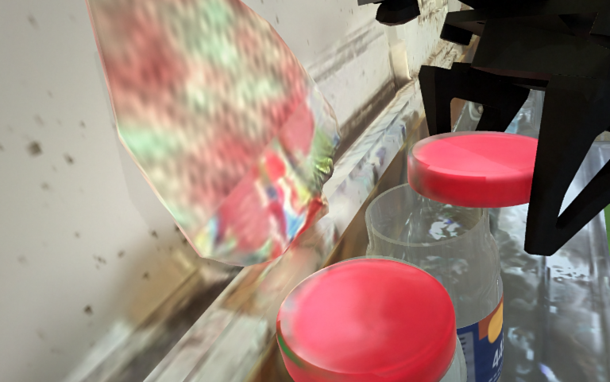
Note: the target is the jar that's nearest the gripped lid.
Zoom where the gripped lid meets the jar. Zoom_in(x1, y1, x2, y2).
zoom_in(230, 2, 610, 382)
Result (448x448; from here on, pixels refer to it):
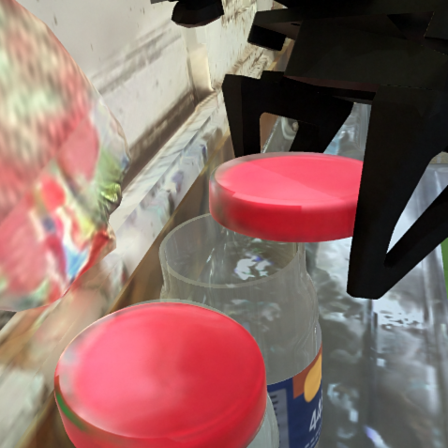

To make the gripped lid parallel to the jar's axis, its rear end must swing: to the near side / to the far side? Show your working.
Lower end at (290, 208)
10 mm back along its center line: (291, 186)
If it were straight, that would be at (289, 187)
The difference has a component of 1.4 px to the far side
At about 1.08 px/mm, that's 1.4 / 1.08 = 1.3 mm
Its rear end leans asin(1.3 / 10) = 7° that way, so its lower end points to the near side
Final answer: near side

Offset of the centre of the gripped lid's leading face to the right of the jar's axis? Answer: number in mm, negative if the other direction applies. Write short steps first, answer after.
Lower end at (290, 208), jar at (228, 244)
Gap along the axis ≈ 13.1 mm
Pushed straight on, it lands at (291, 233)
Its miss has a component of 63.6 px right
Scale that way ≈ 2.34 px/mm
Offset = 63.6 / 2.34 = 27.2 mm
Final answer: +27.2

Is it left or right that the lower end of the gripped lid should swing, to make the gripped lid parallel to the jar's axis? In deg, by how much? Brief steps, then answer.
Lower end at (290, 208)
10 mm back along its center line: (291, 186)
If it were straight, that would be at (289, 187)
The difference has a component of 2.2 px right
At about 2.55 px/mm, that's 2.2 / 2.55 = 0.9 mm
Its rear end leans asin(0.9 / 10) = 5° that way, so its lower end points left
Final answer: right, 5 deg
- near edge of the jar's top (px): (227, 288)
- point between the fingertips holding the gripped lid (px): (299, 258)
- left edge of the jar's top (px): (158, 247)
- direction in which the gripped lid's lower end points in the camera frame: [0.12, 0.92, 0.38]
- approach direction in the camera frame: [0.23, 0.86, 0.46]
